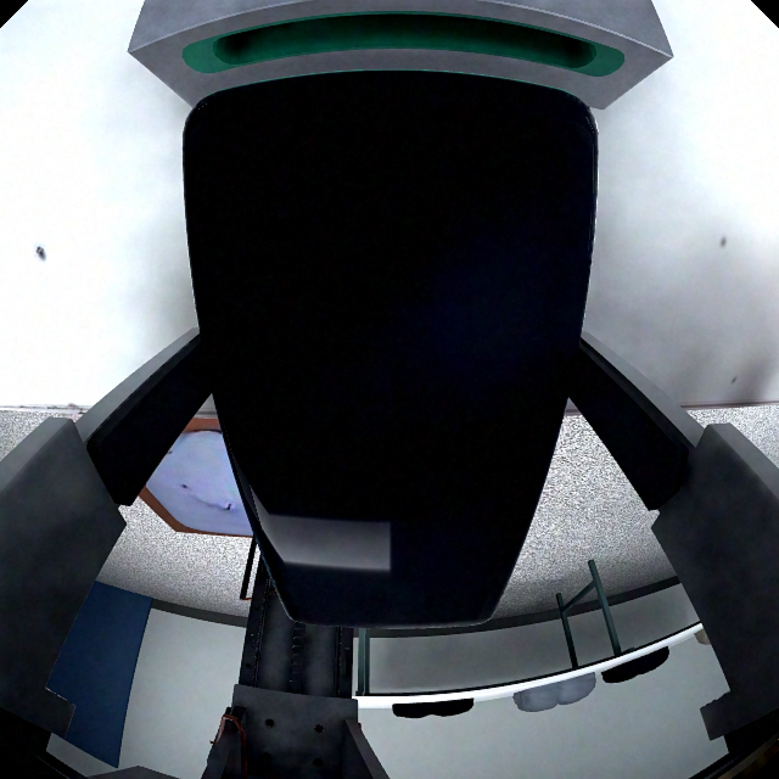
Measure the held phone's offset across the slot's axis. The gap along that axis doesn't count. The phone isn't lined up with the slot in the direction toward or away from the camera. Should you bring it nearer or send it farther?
Farther
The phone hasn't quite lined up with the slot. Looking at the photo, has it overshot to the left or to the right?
It has overshot to the left.
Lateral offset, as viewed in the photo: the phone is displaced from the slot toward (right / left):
Left
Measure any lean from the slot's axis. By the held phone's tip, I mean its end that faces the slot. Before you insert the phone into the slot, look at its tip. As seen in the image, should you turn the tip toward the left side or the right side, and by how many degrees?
The left side, 1.7 degrees
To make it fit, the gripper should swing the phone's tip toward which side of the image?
Left
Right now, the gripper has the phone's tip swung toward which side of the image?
Right
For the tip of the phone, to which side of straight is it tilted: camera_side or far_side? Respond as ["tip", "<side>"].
["tip", "camera_side"]
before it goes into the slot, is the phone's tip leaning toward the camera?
yes
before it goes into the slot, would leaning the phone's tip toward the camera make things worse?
yes
